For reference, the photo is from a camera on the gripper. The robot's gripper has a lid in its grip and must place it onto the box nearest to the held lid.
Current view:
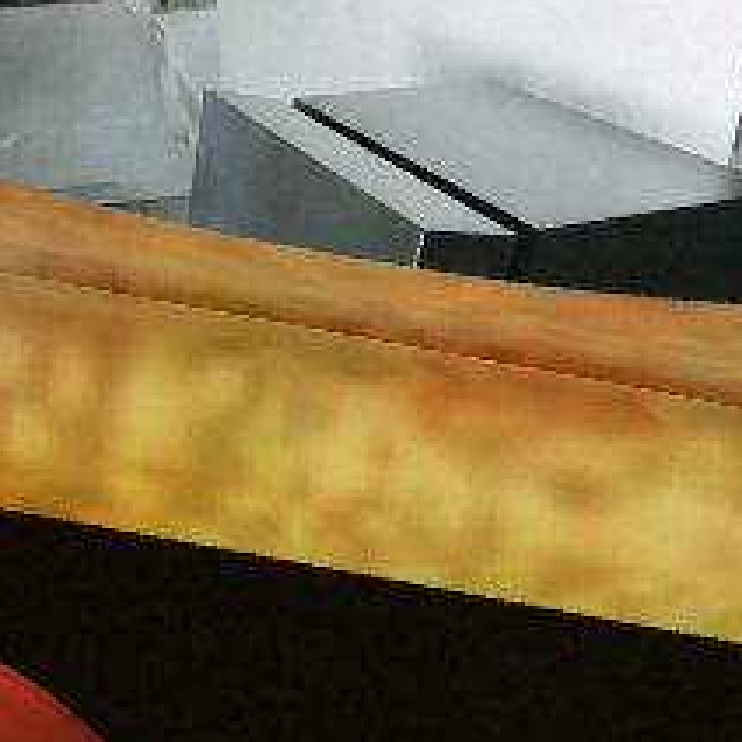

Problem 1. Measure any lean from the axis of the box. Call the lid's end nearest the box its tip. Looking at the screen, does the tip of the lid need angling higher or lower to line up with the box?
Higher
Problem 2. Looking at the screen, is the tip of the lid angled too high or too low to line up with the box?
Too low
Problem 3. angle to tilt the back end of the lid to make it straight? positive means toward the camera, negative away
-6°
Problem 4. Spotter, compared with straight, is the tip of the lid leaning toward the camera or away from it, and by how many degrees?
Away from the camera, 6°
